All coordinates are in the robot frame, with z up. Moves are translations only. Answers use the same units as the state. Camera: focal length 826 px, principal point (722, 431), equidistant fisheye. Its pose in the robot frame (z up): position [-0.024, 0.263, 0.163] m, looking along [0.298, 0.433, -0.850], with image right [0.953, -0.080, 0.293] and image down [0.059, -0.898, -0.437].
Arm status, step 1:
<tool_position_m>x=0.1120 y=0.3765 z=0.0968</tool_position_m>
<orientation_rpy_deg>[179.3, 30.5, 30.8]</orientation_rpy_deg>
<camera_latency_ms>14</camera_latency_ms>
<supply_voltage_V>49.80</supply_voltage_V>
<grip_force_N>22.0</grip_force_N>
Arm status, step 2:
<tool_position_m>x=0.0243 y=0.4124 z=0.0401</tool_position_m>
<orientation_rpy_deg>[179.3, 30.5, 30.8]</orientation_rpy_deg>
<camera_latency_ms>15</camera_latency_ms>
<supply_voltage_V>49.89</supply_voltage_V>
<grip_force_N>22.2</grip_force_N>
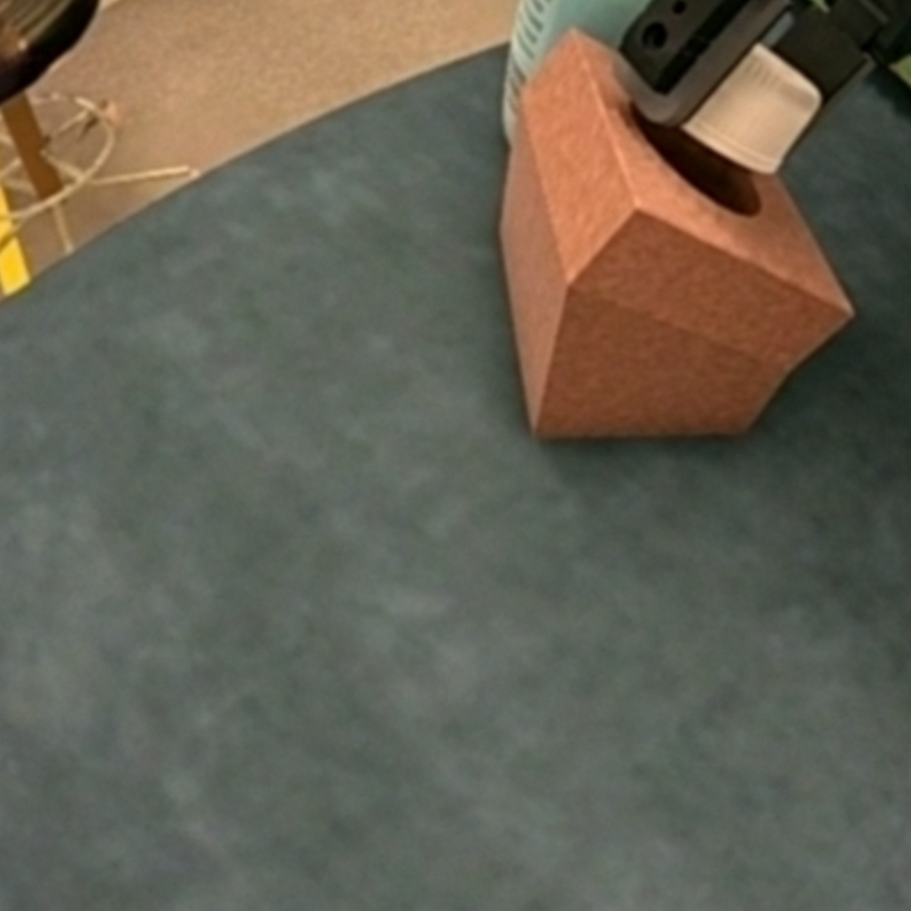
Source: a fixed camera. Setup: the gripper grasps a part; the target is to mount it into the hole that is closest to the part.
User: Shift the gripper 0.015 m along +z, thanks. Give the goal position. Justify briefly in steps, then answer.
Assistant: Now at x=0.0243 y=0.4124 z=0.0401
Move by x=0.0000 y=0.0000 z=0.0150
x: 0.0243 + 0.0000 = 0.0243
y: 0.4124 + 0.0000 = 0.4124
z: 0.0401 + 0.0150 = 0.0551
So: x=0.0243 y=0.4124 z=0.0551
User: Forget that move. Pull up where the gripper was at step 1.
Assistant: x=0.1120 y=0.3765 z=0.0968
